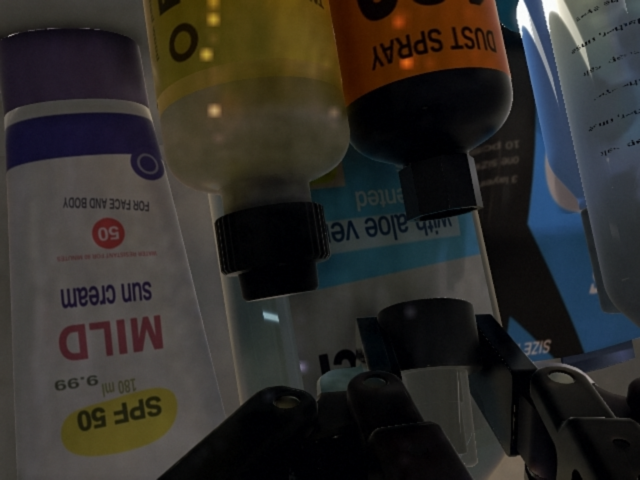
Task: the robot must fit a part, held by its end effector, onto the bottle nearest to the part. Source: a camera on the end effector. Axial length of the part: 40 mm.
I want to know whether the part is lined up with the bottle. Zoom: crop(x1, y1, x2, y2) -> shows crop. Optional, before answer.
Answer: crop(190, 150, 520, 480)
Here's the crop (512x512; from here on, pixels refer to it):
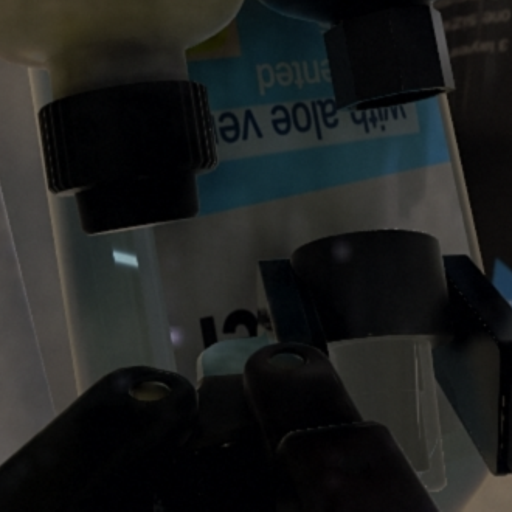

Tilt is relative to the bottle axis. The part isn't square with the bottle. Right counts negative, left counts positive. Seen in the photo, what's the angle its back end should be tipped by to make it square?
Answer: -3°

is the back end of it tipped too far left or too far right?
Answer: left

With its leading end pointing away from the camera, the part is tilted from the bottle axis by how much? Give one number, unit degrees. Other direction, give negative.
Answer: 16

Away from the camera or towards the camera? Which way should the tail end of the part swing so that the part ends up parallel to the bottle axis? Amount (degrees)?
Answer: 16° away

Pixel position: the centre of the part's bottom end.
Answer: (363, 248)

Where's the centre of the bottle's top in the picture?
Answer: (396, 100)

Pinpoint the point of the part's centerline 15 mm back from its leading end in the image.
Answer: (374, 334)

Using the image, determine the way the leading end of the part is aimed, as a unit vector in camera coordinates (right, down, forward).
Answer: [-0.06, -0.93, 0.36]

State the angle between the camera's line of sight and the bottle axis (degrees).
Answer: 83

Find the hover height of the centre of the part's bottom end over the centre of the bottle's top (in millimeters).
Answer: 24.7

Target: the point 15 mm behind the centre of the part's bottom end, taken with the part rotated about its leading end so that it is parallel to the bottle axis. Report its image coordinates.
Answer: (379, 334)

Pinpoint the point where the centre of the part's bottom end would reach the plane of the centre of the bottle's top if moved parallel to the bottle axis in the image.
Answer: (338, 110)

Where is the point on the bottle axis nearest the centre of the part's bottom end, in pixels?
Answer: (422, 238)

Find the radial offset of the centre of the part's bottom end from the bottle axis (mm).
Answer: 10.2
